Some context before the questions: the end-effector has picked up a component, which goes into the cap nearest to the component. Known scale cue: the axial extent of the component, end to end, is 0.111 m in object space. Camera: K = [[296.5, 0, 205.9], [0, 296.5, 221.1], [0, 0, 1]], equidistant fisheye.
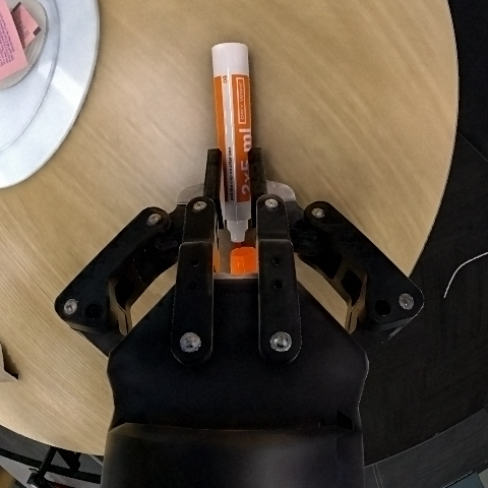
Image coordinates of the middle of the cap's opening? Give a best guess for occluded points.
(243, 251)

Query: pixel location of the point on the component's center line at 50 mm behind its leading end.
(235, 160)

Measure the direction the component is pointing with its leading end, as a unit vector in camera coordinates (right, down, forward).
[0.05, 0.96, 0.29]

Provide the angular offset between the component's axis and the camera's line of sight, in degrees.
68 deg

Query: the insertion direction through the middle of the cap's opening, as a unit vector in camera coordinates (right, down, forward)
[0.16, 0.95, 0.27]

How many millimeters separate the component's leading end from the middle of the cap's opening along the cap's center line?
1.7 mm

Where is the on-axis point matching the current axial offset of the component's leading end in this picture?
(242, 248)

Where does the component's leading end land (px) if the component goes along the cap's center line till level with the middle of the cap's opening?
(238, 252)

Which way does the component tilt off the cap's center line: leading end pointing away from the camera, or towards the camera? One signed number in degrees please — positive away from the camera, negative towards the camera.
0

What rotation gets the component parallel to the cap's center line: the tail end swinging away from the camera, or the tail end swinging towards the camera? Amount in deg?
0 deg

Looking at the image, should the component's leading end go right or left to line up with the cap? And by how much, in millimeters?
right, 2.8 mm

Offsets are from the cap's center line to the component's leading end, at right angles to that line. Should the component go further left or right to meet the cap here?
right
